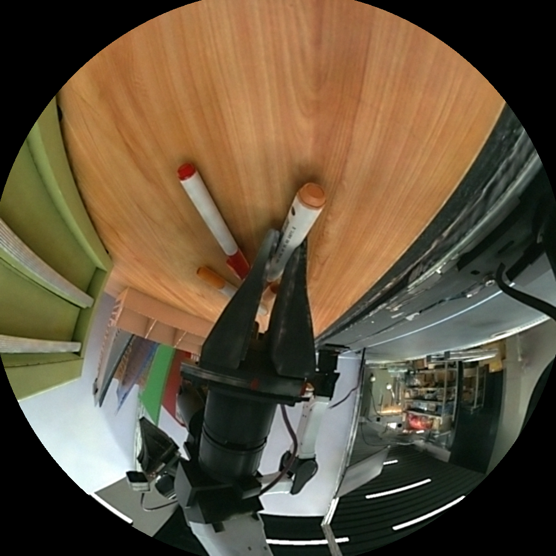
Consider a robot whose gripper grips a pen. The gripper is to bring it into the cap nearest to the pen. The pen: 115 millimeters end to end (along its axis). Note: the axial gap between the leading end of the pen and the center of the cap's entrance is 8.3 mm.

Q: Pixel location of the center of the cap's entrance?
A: (275, 288)
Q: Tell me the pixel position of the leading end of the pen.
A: (268, 281)
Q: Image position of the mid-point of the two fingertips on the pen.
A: (287, 239)
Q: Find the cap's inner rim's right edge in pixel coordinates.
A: (281, 288)
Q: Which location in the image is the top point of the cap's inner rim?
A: (275, 282)
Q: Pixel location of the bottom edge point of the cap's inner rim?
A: (275, 293)
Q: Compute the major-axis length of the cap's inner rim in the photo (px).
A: 11
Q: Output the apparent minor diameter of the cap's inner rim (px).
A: 10
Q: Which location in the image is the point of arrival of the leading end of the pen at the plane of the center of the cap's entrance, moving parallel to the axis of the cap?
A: (266, 284)
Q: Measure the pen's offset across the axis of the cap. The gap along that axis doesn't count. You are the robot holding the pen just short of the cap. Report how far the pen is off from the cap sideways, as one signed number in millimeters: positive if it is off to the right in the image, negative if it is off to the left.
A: -9.6 mm
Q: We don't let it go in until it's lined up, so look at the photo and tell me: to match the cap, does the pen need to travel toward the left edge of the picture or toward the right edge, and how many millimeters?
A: Toward the right edge, 9.6 mm
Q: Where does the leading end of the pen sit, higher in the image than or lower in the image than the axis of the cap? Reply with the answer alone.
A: higher
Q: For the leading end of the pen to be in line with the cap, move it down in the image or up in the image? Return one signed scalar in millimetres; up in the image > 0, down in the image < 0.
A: -2.4
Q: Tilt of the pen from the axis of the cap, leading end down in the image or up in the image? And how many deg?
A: 2.8° up
